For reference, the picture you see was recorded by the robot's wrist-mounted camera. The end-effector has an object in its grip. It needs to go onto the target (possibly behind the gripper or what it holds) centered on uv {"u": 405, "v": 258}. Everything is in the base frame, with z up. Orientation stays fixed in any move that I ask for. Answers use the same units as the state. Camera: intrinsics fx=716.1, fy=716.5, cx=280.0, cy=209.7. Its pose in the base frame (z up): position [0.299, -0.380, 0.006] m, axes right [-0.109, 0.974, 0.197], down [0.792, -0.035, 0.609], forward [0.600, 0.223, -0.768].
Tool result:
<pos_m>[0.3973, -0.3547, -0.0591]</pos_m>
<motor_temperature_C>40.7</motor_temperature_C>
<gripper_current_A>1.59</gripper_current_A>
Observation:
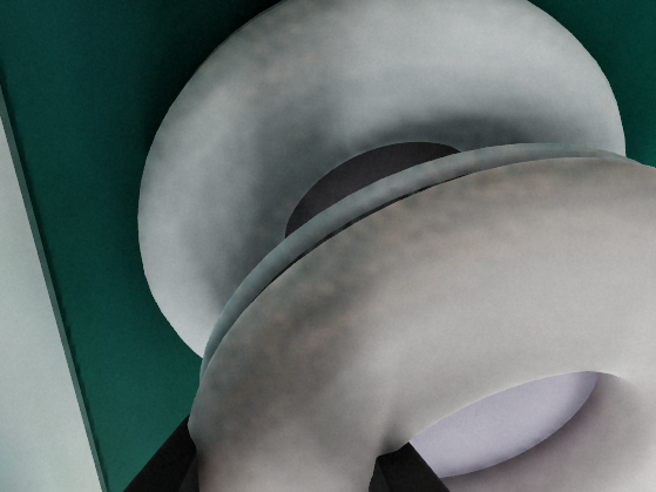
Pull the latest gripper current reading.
1.59 A
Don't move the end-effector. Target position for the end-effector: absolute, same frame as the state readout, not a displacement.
[0.3973, -0.3547, -0.0591]
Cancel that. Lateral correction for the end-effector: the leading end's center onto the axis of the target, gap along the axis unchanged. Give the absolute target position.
[0.3907, -0.3586, -0.0591]
